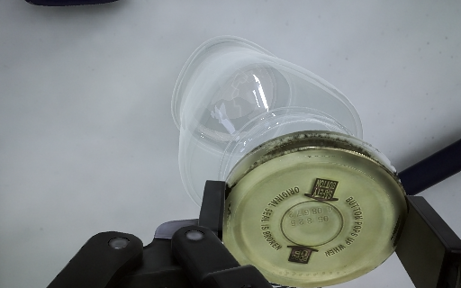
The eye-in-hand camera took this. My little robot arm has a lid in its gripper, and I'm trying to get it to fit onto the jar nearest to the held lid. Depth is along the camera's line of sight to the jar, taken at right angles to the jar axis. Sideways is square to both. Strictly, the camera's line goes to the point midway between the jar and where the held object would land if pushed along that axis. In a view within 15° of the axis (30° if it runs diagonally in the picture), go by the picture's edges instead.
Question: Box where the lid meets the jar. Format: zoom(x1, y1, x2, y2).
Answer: zoom(140, 8, 420, 288)
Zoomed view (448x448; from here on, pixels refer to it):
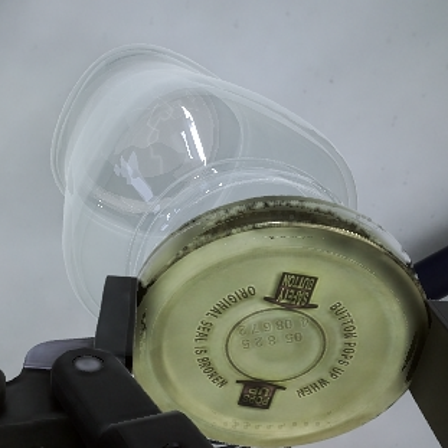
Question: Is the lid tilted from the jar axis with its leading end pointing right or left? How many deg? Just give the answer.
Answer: 17° right
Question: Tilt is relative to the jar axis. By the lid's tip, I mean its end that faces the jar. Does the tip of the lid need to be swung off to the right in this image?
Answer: No.
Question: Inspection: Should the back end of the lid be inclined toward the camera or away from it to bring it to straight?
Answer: The back end should be inclined 5° toward the camera.
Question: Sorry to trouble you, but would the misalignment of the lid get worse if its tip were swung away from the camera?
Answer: No
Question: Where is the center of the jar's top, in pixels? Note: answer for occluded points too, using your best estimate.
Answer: [255, 291]
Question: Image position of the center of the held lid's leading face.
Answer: [271, 316]
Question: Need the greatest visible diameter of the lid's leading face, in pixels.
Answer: 292
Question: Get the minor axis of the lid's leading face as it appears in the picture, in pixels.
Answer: 220
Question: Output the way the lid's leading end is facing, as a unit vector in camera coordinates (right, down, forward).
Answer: [0.04, -0.55, 0.84]
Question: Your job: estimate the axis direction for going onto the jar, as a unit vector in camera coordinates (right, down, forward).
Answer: [-0.16, -0.32, 0.93]
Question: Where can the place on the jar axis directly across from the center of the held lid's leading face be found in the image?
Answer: [272, 316]
